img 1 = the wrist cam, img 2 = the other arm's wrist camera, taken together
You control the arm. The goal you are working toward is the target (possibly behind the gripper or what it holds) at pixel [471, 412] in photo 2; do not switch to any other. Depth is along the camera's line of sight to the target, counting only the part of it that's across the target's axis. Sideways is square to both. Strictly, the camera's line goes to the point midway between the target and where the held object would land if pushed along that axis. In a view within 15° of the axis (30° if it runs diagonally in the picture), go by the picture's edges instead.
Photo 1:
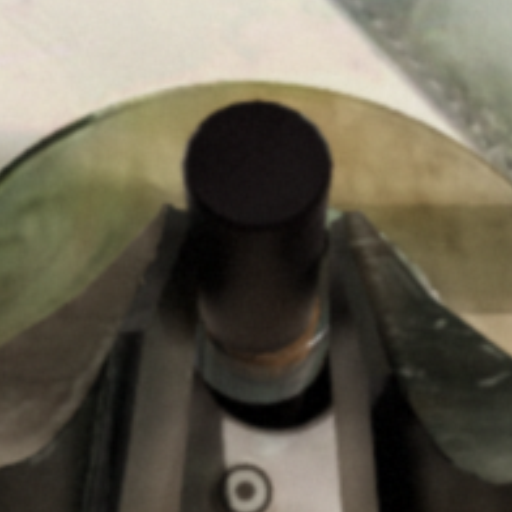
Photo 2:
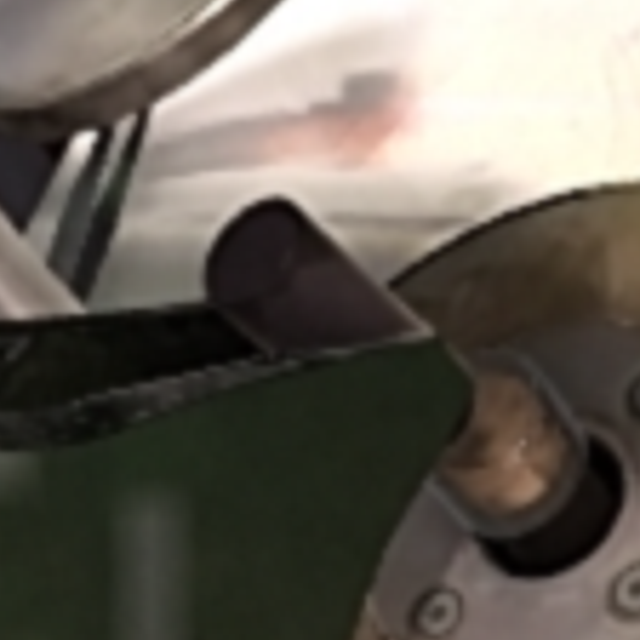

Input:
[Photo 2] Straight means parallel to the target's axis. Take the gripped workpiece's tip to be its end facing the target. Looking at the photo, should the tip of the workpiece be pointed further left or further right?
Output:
It should be pointed further left.

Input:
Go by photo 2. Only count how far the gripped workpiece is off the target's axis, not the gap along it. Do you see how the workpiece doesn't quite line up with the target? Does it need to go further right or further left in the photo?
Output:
It needs to go further right.

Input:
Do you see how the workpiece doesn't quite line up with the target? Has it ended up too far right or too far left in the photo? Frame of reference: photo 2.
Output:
It's ended up too far left.
